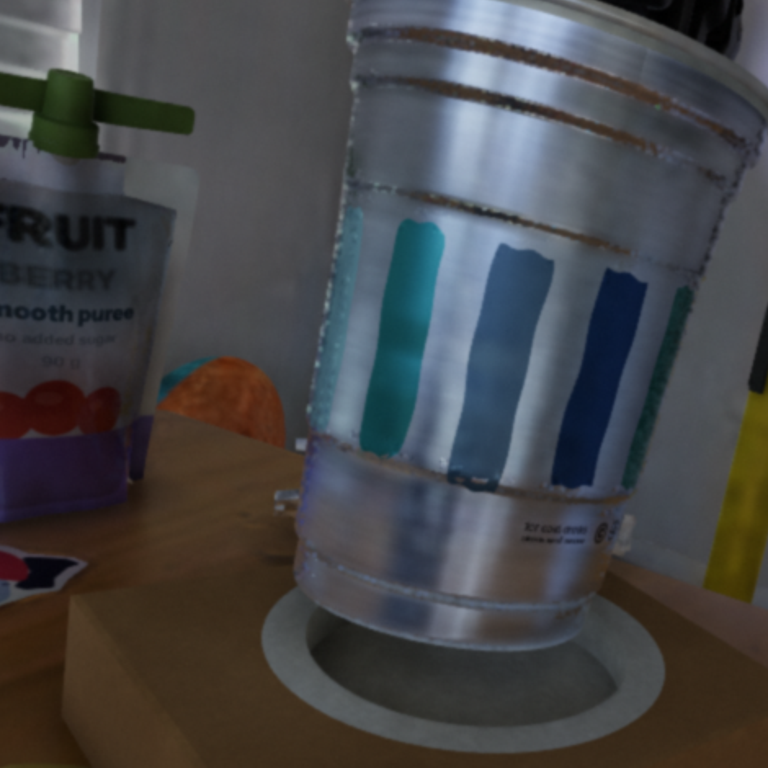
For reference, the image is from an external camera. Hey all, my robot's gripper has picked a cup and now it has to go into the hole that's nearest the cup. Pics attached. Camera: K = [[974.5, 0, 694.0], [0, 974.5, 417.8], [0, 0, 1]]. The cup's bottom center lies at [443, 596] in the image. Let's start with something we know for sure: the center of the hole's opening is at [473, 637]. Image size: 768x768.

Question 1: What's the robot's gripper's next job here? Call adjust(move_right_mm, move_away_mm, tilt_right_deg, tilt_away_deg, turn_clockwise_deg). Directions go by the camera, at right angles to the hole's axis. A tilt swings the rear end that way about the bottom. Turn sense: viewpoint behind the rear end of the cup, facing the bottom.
adjust(8.3, -5.4, -4, -8, 0)
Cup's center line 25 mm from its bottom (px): [468, 491]
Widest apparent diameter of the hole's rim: 324 px
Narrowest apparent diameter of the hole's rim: 152 px
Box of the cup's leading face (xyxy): [292, 550, 583, 653]
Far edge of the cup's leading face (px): [451, 558]
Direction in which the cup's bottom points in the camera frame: [-0.25, 0.97, 0.07]
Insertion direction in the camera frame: [-0.21, 0.95, 0.22]
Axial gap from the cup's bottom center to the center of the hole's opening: 6.6 mm
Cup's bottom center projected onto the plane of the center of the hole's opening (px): [439, 622]
